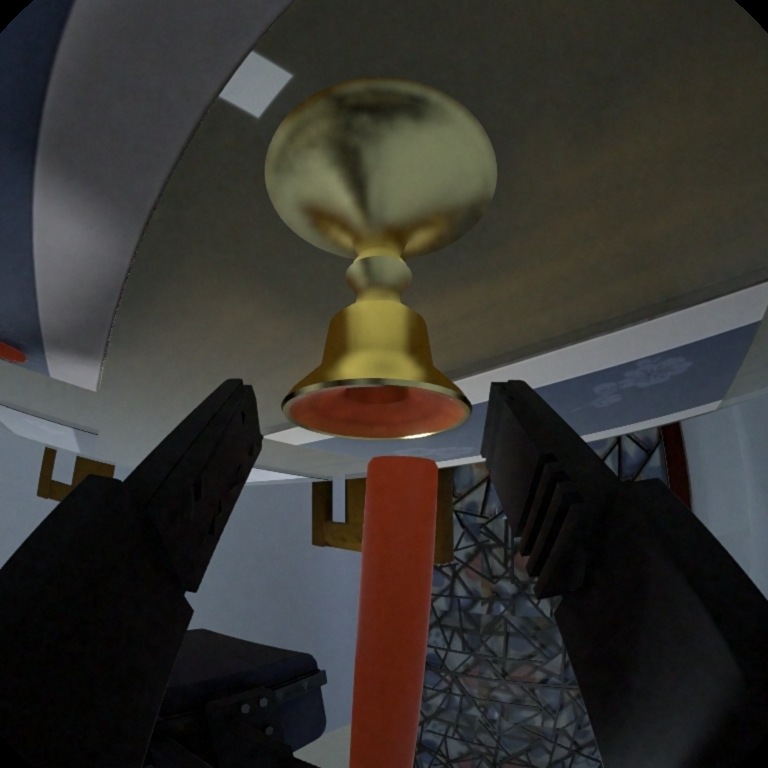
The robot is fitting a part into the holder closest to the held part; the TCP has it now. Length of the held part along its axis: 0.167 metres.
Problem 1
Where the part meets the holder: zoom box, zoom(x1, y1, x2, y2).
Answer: zoom(170, 300, 610, 740)
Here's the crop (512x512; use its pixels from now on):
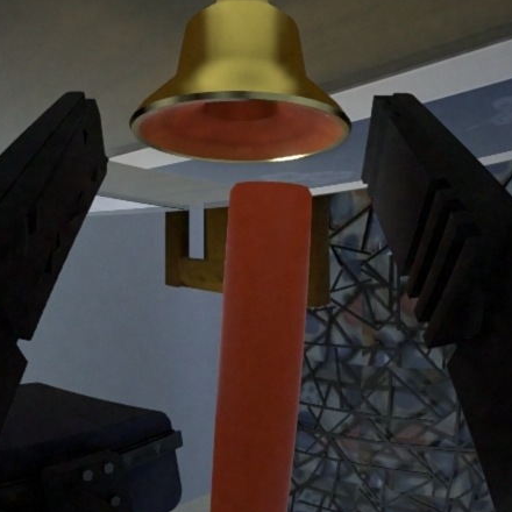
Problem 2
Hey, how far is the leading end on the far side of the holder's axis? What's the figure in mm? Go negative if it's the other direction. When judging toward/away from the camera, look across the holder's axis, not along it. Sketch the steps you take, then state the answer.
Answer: Leading end at [271, 187], holder at [240, 138]
Gap along the axis ≈ 8.7 mm
Pushed straight in, it lands at [270, 128]
Its miss has a component of 10.0 px to the near side
Scale that way ≈ 1.92 px/mm
Offset = 10.0 / 1.92 = 5.2 mm
Answer: -5.2
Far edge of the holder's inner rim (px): [243, 160]
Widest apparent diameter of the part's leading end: 82 px
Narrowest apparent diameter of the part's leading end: 11 px
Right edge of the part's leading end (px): [312, 188]
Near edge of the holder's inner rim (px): [236, 103]
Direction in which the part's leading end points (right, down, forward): [0.06, -0.94, 0.34]
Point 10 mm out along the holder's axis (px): [239, 201]
